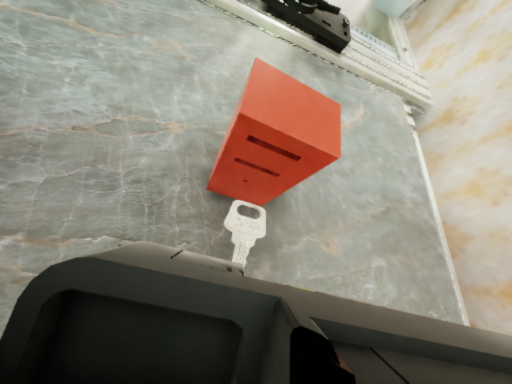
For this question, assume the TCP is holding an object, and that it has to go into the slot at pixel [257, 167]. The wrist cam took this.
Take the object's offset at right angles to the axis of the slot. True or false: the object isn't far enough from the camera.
False
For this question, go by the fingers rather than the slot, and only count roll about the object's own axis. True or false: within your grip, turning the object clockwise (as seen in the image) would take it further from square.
True
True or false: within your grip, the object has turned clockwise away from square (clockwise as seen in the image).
True
